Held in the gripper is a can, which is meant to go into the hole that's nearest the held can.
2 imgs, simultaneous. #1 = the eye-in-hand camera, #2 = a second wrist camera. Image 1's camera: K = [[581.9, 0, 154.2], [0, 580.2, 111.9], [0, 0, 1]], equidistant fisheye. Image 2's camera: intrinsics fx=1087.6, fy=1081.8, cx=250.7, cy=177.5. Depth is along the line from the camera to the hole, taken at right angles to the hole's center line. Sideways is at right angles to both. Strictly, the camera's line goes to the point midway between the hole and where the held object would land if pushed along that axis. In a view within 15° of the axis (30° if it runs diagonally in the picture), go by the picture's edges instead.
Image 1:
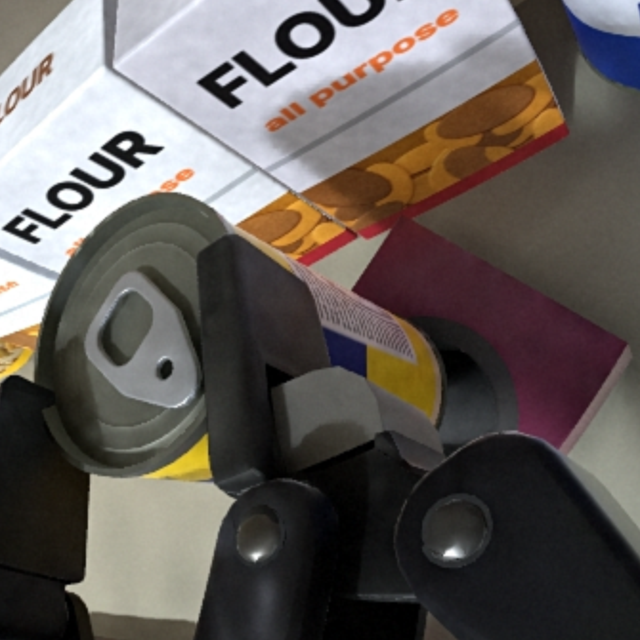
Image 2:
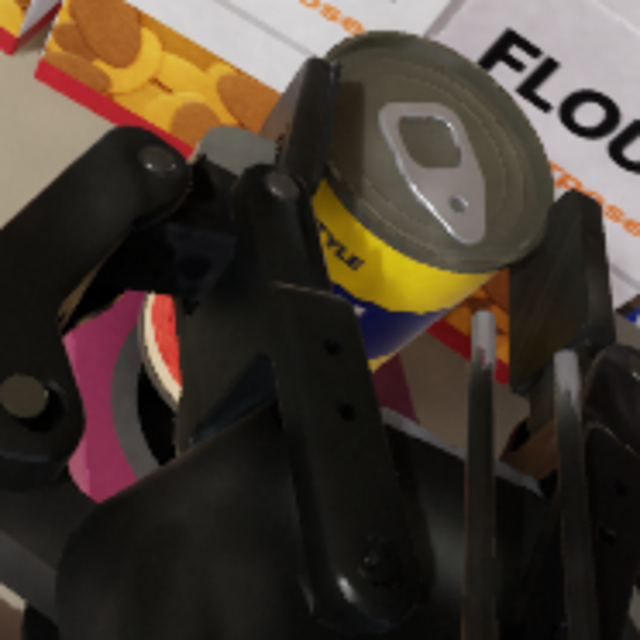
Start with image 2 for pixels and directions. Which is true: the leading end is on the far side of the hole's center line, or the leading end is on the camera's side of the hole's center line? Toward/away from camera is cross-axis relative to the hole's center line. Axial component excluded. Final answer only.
far side
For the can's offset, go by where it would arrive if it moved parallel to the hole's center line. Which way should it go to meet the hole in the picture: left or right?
Right
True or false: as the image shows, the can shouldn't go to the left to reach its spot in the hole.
True
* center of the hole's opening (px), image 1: [405, 427]
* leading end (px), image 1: [360, 398]
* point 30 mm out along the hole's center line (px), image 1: [358, 420]
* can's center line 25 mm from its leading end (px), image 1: [317, 388]
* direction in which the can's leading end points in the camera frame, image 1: [0.70, 0.48, 0.52]
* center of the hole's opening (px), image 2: [240, 408]
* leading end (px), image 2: [238, 343]
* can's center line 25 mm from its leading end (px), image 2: [281, 299]
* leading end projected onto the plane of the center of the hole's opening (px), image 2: [227, 355]
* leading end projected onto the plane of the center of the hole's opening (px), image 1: [371, 401]
